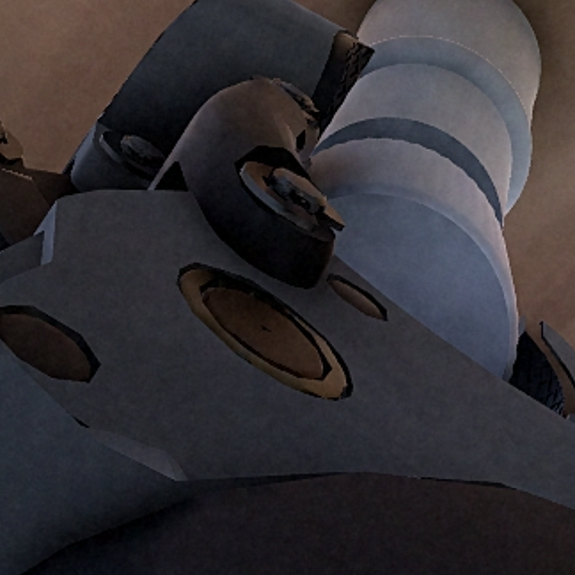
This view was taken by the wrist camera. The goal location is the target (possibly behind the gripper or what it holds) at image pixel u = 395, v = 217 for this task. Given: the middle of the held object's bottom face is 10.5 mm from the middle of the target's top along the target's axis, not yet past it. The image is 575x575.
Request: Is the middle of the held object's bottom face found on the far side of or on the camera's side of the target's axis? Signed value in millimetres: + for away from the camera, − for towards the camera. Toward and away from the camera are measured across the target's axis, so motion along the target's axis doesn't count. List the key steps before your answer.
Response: Leading end at [378, 265], target at [395, 217]
Gap along the axis ≈ 10.5 mm
Pushed straight on, it lands at [390, 229]
Its miss has a component of 13.3 px away from the camera
Scale that way ≈ 6.02 px/mm
Offset = 13.3 / 6.02 = 2.2 mm
Answer: 2.2
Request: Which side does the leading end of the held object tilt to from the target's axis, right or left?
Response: Left
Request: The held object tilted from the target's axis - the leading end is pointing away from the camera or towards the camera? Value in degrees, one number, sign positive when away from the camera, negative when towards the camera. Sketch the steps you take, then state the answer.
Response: If it were straight, the held object would be seen about 31° from end-on
It's seen about 19° from end-on
Its rear end leans 31 - 19 = 12° towards the camera, so its leading end points away from the camera
Answer: 12
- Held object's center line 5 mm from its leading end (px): [376, 278]
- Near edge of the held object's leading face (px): [416, 143]
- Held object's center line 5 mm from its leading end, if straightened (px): [372, 284]
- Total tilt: 13°
